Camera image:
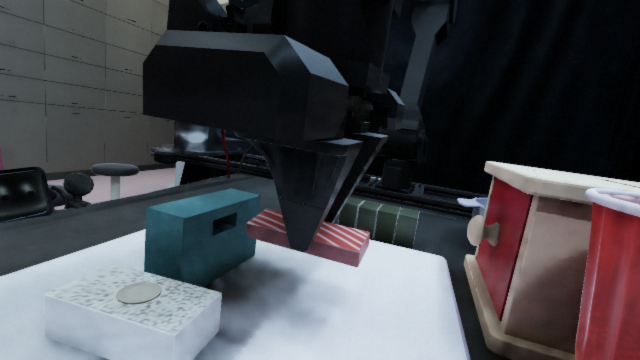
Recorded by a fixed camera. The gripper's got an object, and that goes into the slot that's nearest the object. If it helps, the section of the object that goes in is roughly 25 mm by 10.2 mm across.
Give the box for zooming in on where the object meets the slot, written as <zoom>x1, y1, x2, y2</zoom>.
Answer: <zoom>170, 70, 410, 310</zoom>
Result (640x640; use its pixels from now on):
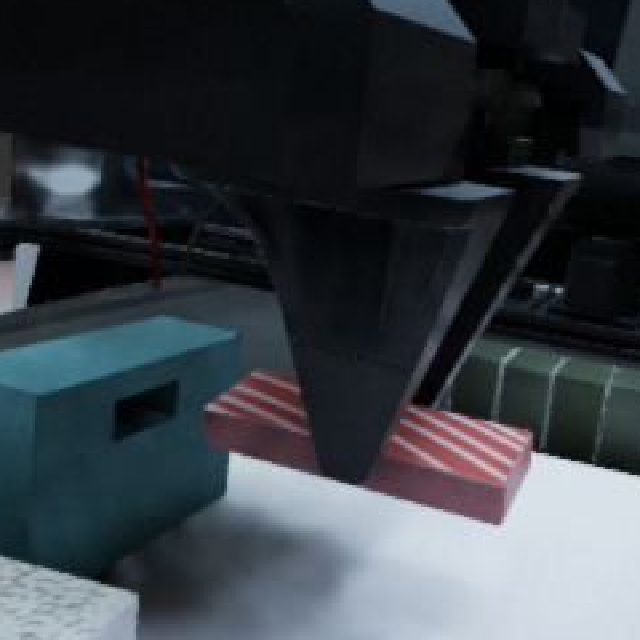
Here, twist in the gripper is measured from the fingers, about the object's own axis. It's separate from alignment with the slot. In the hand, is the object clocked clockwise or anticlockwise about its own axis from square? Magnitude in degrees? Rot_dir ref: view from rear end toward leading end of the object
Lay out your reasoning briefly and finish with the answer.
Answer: Across its leading end, its midline runs from x=230, y=386 to x=232, y=422
Square in the fingers, that would run from x=232, y=385 to x=230, y=423
So it's rolled about 9° anticlockwise
=> 9° anticlockwise
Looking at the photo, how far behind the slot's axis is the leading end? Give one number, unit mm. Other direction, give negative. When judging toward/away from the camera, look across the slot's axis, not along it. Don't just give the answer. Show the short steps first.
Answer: Leading end at x=231, y=404, slot at x=147, y=409
Gap along the axis ≈ 22.5 mm
Pushed straight in, it lands at x=157, y=385
Its miss has a component of 2.4 px away from the viewer
Scale that way ≈ 2.21 px/mm
Offset = 2.4 / 2.21 = 1.1 mm
=> 1.1
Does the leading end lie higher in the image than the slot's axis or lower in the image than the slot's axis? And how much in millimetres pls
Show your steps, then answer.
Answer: Leading end at x=231, y=404, slot at x=147, y=409
Gap along the axis ≈ 22.5 mm
Pushed straight in, it lands at x=157, y=385
Its miss has a component of 25.9 px toward the top of the picture
Scale that way ≈ 3.9 px/mm
Offset = 25.9 / 3.9 = 6.6 mm
=> 6.6 mm higher
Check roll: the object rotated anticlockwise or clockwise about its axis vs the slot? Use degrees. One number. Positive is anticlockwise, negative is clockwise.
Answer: 13
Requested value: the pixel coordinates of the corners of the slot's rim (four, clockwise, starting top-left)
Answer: x=115, y=401, x=179, y=379, x=176, y=416, x=112, y=443
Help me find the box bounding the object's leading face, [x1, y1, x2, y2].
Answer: [200, 366, 258, 445]
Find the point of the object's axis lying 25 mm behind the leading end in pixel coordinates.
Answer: x=318, y=426
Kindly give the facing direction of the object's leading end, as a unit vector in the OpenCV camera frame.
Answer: [-0.92, -0.17, 0.36]
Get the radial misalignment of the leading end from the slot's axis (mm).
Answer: 6.7
